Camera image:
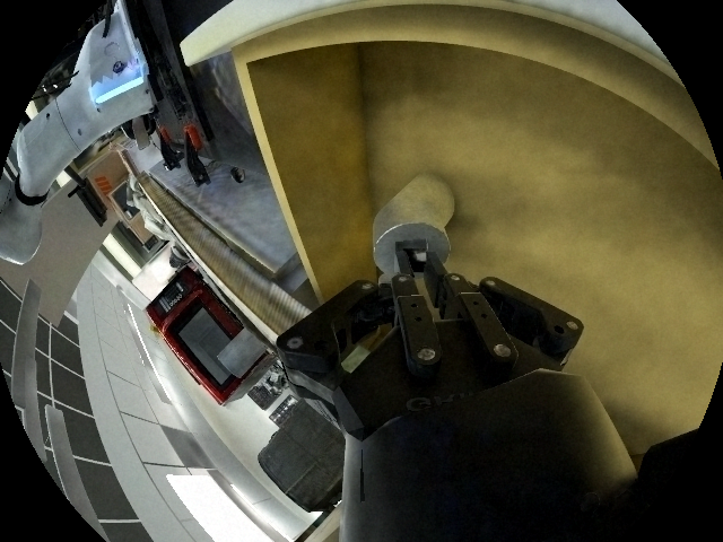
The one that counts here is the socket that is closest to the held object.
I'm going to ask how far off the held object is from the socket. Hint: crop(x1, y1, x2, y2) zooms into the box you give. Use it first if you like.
crop(340, 180, 460, 300)
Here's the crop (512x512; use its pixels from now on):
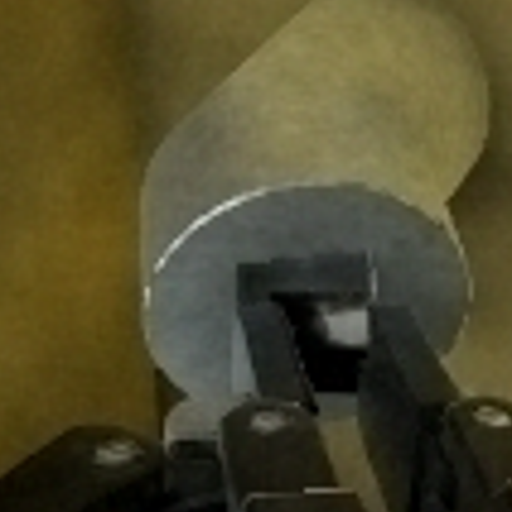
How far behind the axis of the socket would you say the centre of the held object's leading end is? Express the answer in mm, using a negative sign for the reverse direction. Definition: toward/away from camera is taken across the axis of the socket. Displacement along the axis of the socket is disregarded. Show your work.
Leading end at (317, 341), socket at (309, 317)
Gap along the axis ≈ 4.1 mm
Pushed straight in, it lands at (314, 324)
Its miss has a component of 7.8 px away from the viewer
Scale that way ≈ 4.38 px/mm
Offset = 7.8 / 4.38 = 1.8 mm
=> +1.8
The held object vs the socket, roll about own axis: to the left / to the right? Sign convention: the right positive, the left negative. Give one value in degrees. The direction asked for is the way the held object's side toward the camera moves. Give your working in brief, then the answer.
Across its leading end, its midline runs from (264, 340) to (370, 342)
Matched to the socket, that would run from (264, 346) to (370, 336)
So it's rolled about 9° to the right
=> +9
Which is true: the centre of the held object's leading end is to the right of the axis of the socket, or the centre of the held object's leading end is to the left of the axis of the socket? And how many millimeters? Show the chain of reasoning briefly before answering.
Leading end at (317, 341), socket at (309, 317)
Gap along the axis ≈ 4.1 mm
Pushed straight in, it lands at (314, 324)
Its miss has a component of 3.4 px to the right
Scale that way ≈ 6.05 px/mm
Offset = 3.4 / 6.05 = 0.6 mm
=> 0.6 mm right
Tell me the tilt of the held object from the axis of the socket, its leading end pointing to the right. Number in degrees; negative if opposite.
0
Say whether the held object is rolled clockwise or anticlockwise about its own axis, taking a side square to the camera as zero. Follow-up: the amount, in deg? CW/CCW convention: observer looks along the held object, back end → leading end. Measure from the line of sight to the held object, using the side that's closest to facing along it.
14° clockwise
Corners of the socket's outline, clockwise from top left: (234, 264), (377, 249), (376, 365), (246, 379)
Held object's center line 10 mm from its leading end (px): (324, 382)
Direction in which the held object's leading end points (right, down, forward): [0.05, -0.67, 0.74]
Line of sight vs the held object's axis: 40°
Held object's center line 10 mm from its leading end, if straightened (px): (325, 385)
